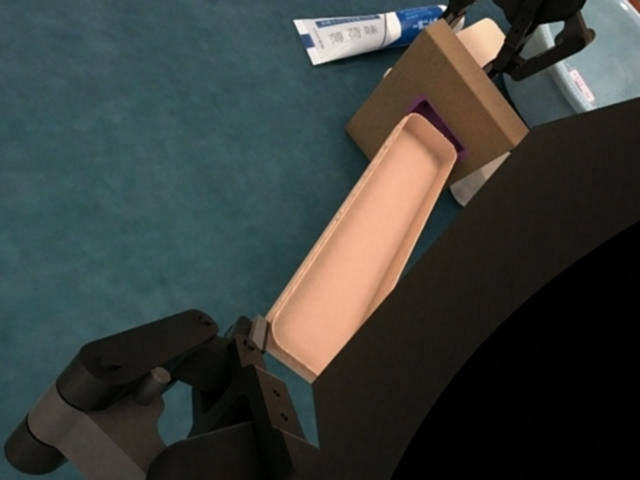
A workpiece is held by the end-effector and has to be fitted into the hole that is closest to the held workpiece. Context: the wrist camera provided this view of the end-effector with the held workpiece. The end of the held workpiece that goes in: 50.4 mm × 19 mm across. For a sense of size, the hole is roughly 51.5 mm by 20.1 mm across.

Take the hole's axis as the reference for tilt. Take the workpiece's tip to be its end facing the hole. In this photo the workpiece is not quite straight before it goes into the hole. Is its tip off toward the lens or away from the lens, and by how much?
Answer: Away from the lens, 6°

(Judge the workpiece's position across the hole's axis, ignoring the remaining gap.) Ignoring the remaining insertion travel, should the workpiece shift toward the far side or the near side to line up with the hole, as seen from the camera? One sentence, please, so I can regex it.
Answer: It should shift toward the far side.

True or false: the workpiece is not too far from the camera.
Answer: True

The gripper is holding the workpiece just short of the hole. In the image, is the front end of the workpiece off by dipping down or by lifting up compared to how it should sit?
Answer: up

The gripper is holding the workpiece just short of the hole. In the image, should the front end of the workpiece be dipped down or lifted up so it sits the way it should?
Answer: down

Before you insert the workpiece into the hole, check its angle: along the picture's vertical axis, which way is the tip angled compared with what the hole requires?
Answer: Up
